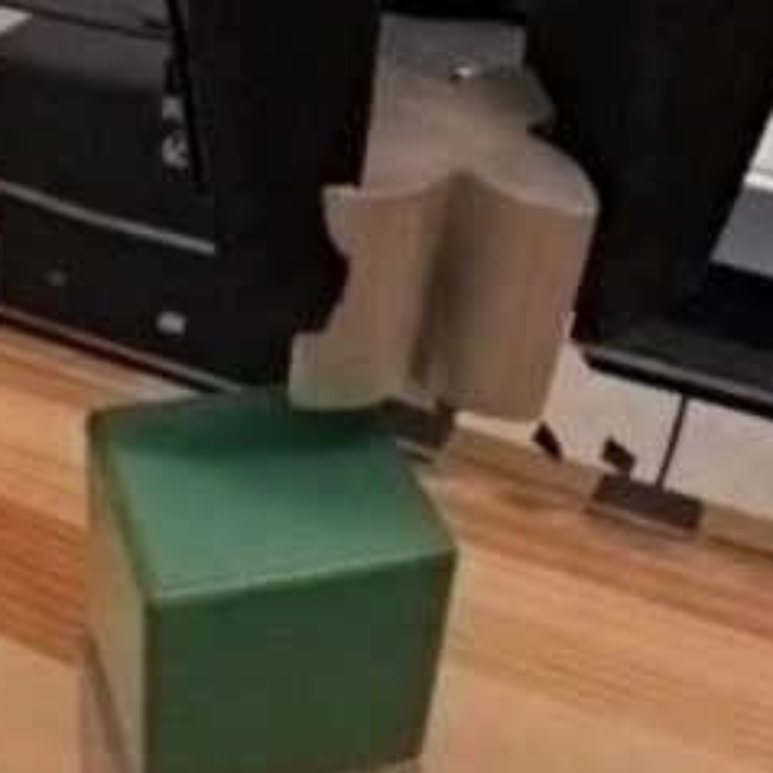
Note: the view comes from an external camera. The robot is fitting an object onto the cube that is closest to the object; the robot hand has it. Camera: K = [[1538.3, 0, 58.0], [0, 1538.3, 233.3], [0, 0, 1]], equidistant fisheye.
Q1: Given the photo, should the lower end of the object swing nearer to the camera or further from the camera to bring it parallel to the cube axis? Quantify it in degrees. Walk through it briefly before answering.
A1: Lower end at [412, 335]
20 mm back along its center line: [444, 164]
If it were straight, that would be at [429, 150]
The difference has a component of 11.2 px nearer to the camera
At about 4.78 px/mm, that's 11.2 / 4.78 = 2.3 mm
Its upper end leans asin(2.3 / 20) = 7° that way, so its lower end points further from the camera
So: nearer, 7°

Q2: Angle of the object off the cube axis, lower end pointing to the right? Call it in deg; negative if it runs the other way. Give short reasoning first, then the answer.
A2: Lower end at [412, 335]
20 mm back along its center line: [444, 164]
If it were straight, that would be at [429, 150]
The difference has a component of 14.1 px to the right
At about 10.91 px/mm, that's 14.1 / 10.91 = 1.3 mm
Its upper end leans asin(1.3 / 20) = 4° that way, so its lower end points to the left
So: -4

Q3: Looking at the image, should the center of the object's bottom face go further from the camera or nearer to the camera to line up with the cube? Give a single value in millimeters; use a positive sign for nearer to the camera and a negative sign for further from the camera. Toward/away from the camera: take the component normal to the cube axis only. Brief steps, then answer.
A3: Lower end at [412, 335], cube at [264, 473]
Gap along the axis ≈ 6.6 mm
Pushed straight on, it lands at [406, 391]
Its miss has a component of 93.3 px further from the camera
Scale that way ≈ 6.1 px/mm
Offset = 93.3 / 6.1 = 15.3 mm
So: 15.3

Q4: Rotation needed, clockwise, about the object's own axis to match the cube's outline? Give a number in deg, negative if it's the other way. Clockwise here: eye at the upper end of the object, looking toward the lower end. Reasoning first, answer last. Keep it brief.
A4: Across its lower end, its midline runs from [287, 326] to [533, 344]
Matched to the cube, that would run from [293, 350] to [524, 321]
So it's rolled about 16° clockwise
So: -16

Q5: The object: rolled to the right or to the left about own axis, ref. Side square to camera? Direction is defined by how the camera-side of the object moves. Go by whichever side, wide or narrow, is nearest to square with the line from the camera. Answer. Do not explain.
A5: right

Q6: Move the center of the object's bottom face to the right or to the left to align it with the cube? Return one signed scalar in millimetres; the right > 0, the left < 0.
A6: -12.9

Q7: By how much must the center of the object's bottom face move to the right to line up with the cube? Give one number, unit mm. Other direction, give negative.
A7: -12.9

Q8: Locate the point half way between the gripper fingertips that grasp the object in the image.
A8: [430, 277]

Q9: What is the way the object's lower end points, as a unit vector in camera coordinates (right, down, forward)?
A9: [-0.01, 0.81, 0.59]

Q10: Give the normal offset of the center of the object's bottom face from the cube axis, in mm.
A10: 20.0 mm
